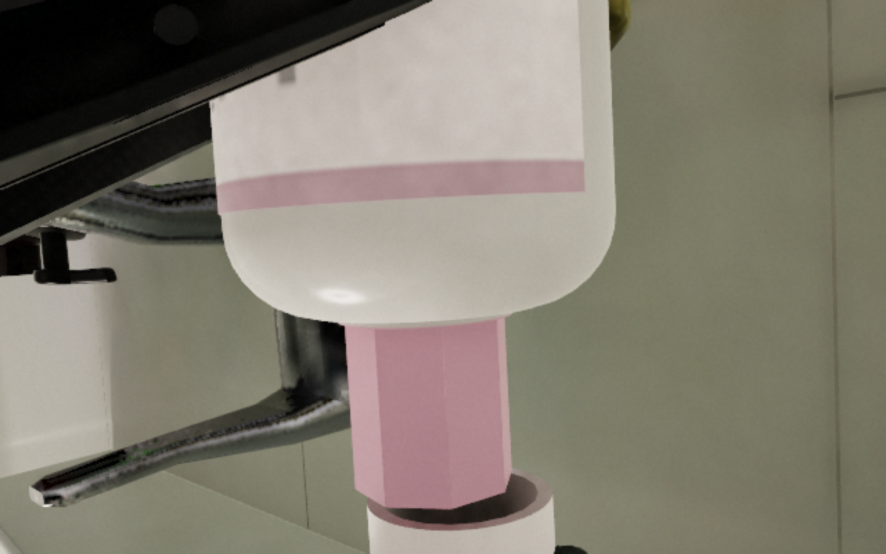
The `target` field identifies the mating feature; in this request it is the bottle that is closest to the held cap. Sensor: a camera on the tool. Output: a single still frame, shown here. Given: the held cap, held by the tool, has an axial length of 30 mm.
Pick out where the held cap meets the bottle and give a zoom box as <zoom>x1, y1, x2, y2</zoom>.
<zoom>290, 214, 630, 554</zoom>
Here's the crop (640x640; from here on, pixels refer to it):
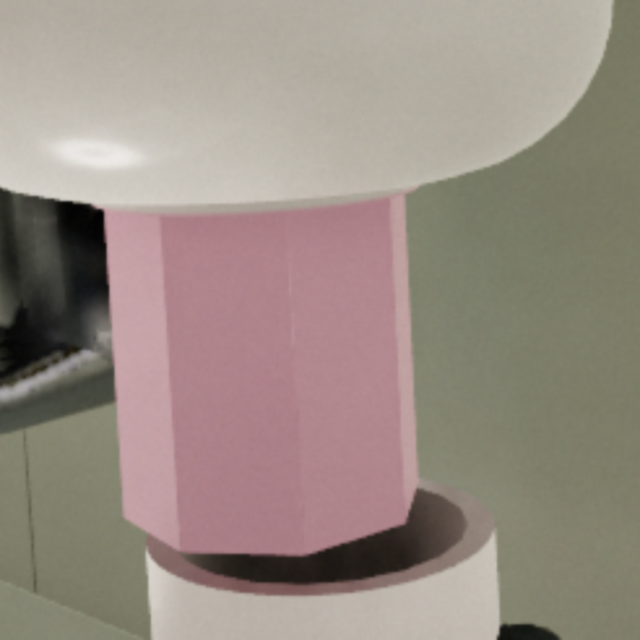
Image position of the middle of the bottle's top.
(274, 500)
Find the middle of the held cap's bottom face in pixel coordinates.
(319, 526)
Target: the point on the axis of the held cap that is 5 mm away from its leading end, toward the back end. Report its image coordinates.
(324, 598)
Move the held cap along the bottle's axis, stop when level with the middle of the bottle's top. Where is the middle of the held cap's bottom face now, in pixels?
(315, 459)
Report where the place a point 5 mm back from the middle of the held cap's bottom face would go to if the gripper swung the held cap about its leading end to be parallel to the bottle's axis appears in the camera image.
(323, 598)
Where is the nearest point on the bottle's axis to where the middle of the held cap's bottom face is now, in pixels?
(279, 573)
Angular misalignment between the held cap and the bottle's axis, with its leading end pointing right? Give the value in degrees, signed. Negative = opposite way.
-0.2
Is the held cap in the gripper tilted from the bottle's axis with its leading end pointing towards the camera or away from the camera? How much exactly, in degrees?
Away, 1.2°
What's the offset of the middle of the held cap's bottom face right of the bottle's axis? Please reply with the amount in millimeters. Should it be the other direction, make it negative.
2.8
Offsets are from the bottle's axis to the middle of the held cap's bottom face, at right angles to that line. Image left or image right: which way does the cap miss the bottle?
Image right
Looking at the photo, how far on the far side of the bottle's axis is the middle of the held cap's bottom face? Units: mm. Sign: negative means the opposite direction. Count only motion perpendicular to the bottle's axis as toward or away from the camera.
7.6
